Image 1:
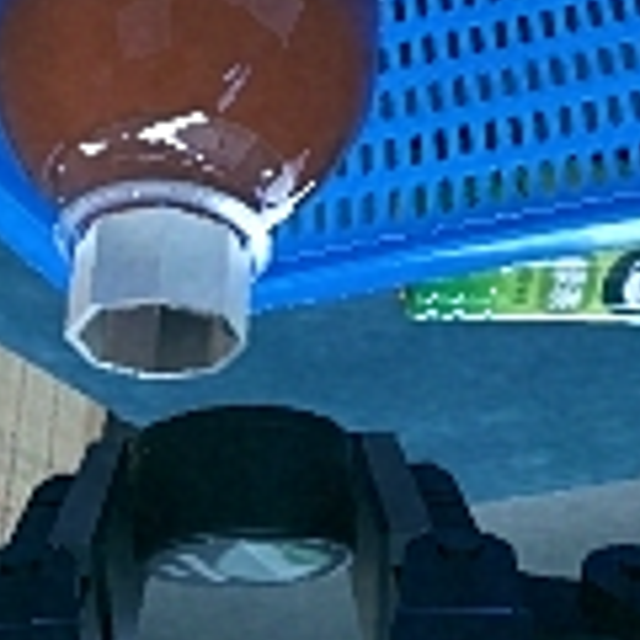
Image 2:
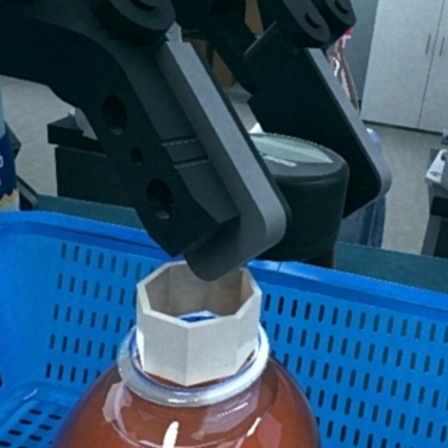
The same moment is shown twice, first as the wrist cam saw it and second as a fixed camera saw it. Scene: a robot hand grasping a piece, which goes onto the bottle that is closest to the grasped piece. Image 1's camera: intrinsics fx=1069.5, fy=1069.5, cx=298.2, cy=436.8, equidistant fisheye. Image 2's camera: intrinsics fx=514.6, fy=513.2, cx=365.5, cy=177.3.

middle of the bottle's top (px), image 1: [155, 341]
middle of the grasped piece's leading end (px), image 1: [240, 446]
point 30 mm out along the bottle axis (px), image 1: [141, 550]
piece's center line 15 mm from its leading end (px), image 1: [244, 550]
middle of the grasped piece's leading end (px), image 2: [267, 227]
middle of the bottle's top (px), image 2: [201, 289]
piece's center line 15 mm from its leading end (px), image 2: [277, 161]
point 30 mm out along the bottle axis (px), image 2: [208, 155]
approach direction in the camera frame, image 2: [-0.16, 0.92, 0.36]
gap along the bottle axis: 13 mm
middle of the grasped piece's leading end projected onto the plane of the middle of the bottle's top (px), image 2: [262, 278]
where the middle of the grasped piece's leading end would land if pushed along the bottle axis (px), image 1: [243, 362]
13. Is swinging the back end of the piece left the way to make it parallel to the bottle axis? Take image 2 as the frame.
yes
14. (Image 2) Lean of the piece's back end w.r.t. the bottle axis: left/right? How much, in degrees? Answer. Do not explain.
right, 3 degrees
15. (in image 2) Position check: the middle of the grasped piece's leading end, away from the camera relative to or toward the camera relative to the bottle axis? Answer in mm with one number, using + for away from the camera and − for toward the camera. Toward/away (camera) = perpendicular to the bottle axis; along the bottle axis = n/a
5
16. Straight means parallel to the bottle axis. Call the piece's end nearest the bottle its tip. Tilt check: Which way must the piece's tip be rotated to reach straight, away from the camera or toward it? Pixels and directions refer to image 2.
The tip must be rotated 2° away from the camera.
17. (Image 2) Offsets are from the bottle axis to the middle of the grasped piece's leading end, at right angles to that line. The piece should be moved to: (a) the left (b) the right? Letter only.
a
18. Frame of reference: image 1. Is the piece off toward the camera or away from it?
away
